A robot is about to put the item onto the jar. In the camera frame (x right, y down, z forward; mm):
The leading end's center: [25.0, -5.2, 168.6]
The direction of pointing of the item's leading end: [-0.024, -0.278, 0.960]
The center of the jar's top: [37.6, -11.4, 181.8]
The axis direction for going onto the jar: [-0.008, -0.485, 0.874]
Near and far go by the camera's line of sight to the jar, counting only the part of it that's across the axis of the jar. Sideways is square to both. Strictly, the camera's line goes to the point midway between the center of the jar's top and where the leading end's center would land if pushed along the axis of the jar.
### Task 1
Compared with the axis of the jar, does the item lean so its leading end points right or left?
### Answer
Left
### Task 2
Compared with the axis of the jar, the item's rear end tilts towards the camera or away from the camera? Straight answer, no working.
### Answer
Towards
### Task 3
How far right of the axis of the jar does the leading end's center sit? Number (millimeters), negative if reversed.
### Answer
-11
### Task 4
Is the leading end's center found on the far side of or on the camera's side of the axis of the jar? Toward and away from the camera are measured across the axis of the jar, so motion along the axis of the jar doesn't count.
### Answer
Camera's side
